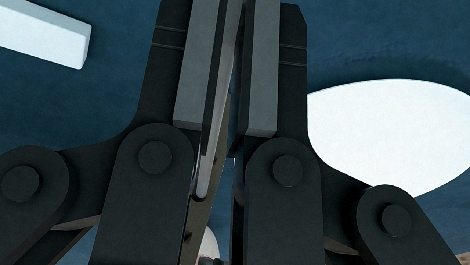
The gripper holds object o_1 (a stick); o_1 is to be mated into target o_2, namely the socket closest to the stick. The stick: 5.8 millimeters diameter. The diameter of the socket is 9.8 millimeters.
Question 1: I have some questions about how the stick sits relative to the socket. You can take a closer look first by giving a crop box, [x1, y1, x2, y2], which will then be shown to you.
[160, 150, 260, 250]
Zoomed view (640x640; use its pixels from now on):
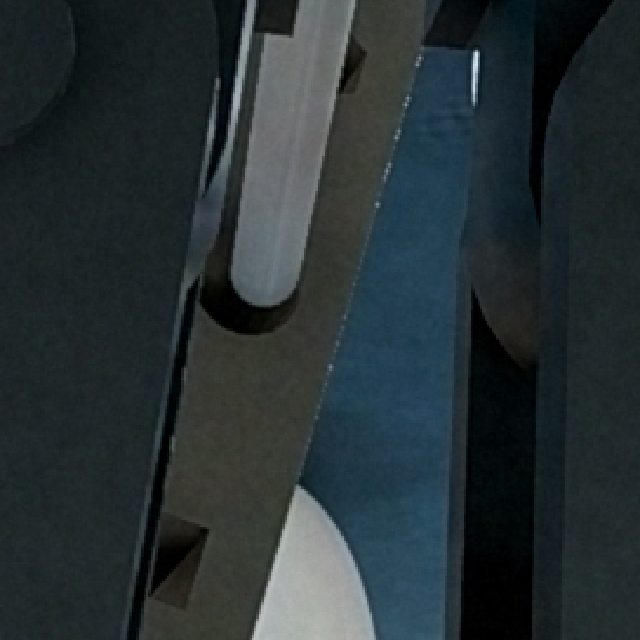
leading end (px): [264, 277]
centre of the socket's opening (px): [247, 282]
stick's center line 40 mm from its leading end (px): [300, 67]
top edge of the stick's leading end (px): [266, 245]
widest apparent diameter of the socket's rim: 111 px
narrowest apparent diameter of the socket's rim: 99 px
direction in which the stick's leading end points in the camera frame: [-0.15, 0.53, 0.83]
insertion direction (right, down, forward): [-0.38, 0.55, 0.75]
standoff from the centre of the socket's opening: 2.4 mm
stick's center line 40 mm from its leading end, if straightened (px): [428, 54]
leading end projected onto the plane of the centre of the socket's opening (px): [256, 288]

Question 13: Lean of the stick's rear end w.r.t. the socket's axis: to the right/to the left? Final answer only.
left

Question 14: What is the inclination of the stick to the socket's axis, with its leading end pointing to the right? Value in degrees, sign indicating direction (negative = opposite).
13

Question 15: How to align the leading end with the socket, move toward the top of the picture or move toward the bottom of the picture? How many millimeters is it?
up, 0.4 mm

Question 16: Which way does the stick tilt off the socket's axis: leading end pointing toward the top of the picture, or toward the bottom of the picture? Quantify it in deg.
up, 4 degrees

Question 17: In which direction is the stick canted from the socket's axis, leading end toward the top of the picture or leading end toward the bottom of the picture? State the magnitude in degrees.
up, 4 degrees
